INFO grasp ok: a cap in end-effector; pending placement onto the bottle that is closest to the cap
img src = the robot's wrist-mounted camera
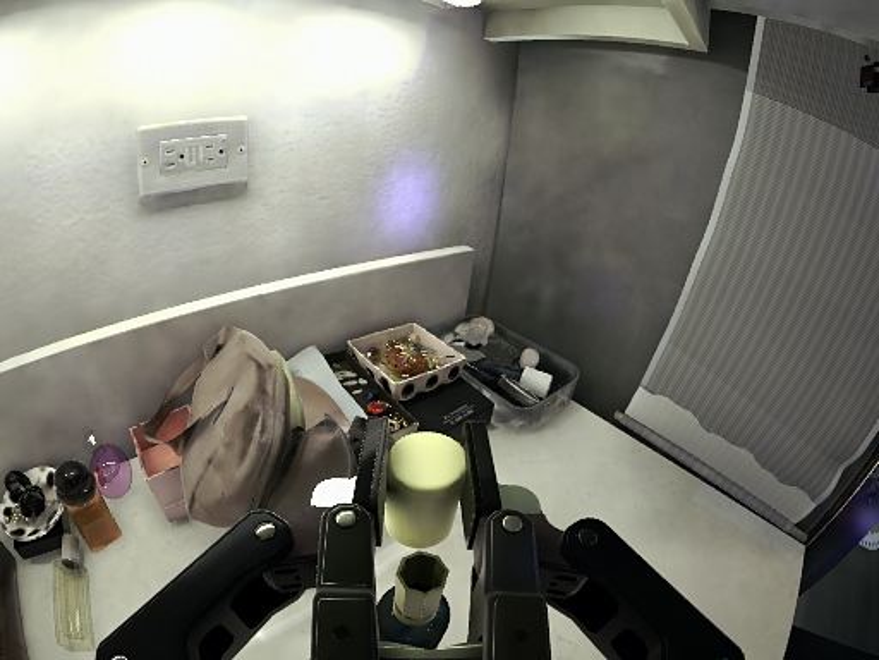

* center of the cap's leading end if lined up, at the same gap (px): [427, 547]
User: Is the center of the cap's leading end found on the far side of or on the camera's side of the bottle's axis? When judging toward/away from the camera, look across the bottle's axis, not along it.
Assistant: far side
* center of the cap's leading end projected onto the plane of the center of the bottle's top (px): [415, 549]
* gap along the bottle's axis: 21.9 mm
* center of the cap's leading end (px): [419, 521]
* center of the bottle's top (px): [422, 572]
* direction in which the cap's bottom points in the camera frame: [-0.09, 0.88, 0.47]
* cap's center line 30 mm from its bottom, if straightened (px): [425, 469]
